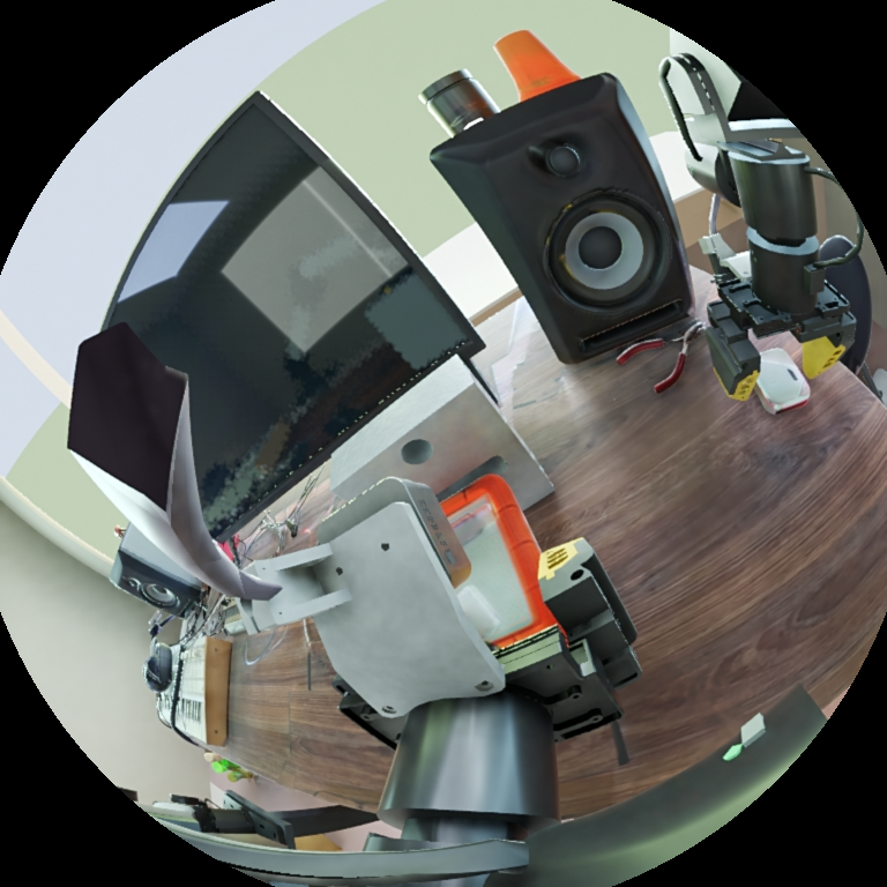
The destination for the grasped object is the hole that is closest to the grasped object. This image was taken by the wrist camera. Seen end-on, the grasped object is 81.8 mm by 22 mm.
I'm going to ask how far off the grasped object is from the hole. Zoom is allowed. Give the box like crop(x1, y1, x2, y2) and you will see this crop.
crop(350, 430, 640, 720)
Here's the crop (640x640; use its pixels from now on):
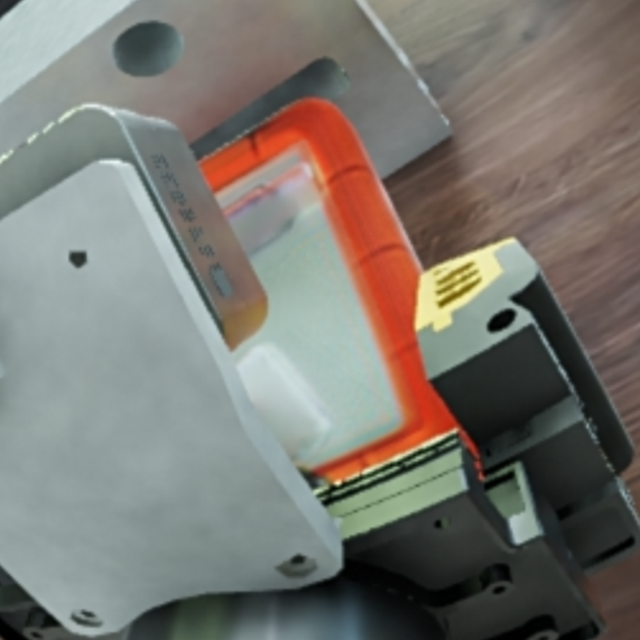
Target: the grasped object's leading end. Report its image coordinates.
(232, 158)
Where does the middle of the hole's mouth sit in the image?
(246, 132)
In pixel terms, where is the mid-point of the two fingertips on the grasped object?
(303, 357)
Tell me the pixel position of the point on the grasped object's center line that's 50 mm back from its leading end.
(273, 282)
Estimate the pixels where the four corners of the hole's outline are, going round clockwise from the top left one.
(138, 177), (326, 51), (355, 84), (175, 201)
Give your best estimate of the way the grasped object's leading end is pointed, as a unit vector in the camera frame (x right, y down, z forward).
[-0.22, -0.63, 0.75]
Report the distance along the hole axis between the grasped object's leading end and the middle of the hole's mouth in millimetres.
14.2 mm
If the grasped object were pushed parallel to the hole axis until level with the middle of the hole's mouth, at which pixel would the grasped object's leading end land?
(222, 128)
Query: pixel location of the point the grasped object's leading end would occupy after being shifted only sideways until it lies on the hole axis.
(256, 162)
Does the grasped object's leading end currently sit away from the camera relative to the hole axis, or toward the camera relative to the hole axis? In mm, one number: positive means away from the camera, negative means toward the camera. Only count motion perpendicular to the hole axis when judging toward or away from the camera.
-6.4
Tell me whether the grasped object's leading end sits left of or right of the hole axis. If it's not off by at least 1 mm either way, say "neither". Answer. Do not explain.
Left
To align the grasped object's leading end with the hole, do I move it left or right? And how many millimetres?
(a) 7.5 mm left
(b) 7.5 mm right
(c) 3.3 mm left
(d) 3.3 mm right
b
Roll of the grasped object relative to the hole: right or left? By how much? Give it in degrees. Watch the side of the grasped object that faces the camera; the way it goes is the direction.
Right, 1°
